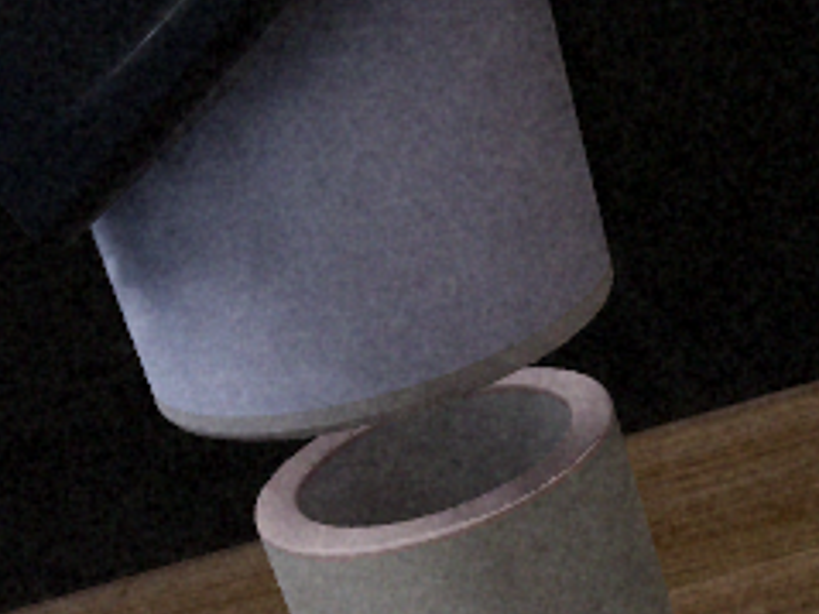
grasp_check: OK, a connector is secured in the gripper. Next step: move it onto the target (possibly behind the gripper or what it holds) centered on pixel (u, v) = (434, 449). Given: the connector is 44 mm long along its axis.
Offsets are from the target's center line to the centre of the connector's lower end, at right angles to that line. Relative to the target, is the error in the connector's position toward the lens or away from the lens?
Away from the lens

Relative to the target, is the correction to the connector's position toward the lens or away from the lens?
Toward the lens

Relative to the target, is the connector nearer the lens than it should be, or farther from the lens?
Farther

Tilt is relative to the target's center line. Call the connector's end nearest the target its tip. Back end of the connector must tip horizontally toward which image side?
Left

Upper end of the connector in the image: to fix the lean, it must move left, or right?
left
